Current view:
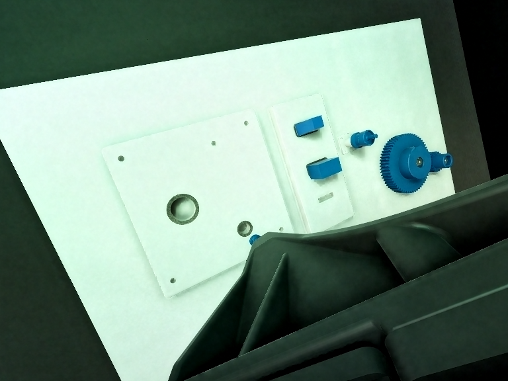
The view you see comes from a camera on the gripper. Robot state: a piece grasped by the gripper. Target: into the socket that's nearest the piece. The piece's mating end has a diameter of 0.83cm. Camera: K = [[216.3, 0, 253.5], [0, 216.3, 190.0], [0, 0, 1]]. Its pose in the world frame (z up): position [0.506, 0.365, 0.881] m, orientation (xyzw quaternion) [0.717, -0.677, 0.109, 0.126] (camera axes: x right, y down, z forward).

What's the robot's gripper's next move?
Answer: Move the piece 1.9 mm right and 1.5 mm up in the image. Then push it straight in.

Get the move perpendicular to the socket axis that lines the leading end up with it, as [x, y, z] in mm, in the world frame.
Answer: [1.7, -1.8, 0.0]

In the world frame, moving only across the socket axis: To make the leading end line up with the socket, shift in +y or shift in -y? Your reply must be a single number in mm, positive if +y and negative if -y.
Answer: -1.8

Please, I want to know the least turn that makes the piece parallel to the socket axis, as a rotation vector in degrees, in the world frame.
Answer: [0, 1, 0]

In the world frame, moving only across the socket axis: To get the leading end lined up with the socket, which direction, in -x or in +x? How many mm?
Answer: +x, 1.7 mm

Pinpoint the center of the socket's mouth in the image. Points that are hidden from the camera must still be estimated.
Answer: (245, 228)

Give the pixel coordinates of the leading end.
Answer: (255, 240)

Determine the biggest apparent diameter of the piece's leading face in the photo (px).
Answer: 13 px

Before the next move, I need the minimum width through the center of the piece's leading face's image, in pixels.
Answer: 11 px

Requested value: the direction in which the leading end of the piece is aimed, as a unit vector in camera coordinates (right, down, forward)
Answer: [-0.32, -0.05, 0.95]

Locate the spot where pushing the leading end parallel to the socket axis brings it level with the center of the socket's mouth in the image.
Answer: (242, 230)
